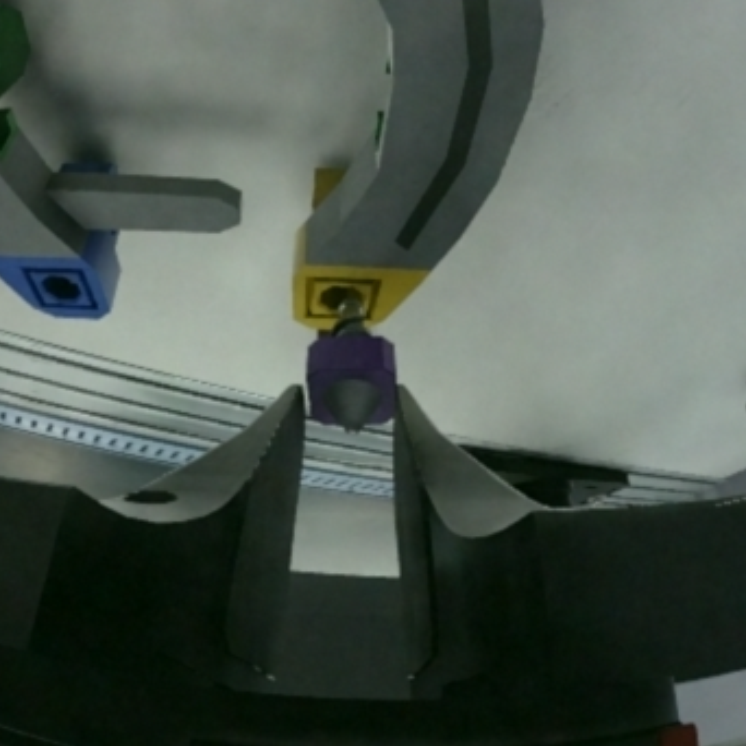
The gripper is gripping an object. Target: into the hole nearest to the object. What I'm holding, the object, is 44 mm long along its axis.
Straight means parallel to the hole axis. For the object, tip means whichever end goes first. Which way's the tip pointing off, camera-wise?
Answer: Away from the camera.

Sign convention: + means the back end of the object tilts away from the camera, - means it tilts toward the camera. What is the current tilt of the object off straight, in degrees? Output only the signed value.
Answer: -14

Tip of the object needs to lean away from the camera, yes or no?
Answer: No

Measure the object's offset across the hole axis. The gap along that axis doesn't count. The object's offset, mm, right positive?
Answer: 2.7 mm

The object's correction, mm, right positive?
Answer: -2.7 mm
